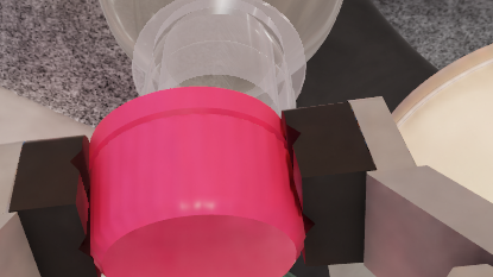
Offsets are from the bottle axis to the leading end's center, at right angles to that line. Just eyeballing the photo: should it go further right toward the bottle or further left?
It should go further right.

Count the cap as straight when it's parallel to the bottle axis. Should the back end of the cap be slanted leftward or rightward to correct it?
It should be slanted leftward.

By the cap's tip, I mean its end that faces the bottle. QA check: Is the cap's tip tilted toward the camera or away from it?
The tip is tilted 15.2° toward the camera.

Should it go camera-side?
No.
